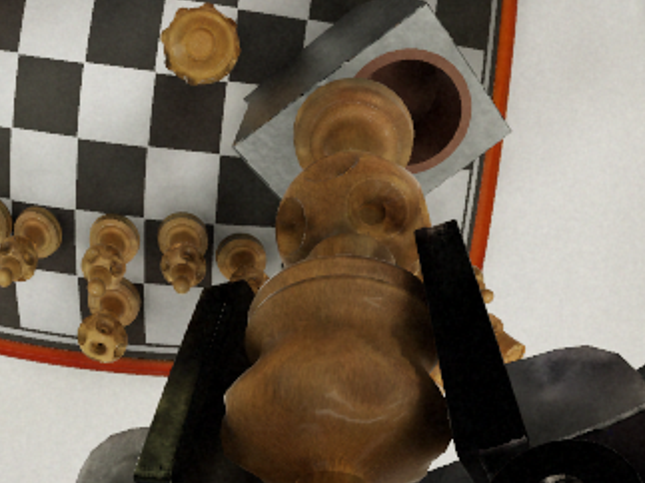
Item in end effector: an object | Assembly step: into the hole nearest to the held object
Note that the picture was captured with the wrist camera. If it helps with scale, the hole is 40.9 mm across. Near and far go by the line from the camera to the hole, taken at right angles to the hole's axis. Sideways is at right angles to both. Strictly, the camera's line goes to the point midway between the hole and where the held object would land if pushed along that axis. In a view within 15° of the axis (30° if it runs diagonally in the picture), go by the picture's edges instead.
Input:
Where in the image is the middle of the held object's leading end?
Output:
(353, 133)
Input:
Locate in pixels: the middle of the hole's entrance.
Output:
(407, 114)
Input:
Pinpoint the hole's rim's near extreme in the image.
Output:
(387, 64)
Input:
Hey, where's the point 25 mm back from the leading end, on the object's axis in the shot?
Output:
(353, 170)
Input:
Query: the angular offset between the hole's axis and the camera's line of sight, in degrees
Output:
22.4
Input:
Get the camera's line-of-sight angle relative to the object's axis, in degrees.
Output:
22.0
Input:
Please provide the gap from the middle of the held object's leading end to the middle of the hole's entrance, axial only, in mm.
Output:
27
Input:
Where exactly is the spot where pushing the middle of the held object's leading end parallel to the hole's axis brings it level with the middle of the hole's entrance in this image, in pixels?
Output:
(346, 105)
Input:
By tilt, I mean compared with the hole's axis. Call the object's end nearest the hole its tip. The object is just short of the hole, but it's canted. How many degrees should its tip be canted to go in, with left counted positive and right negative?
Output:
+4.5°
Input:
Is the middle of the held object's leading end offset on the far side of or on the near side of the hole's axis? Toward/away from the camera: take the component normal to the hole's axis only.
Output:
Near side
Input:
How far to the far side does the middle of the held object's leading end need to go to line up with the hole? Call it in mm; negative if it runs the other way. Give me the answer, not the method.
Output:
12
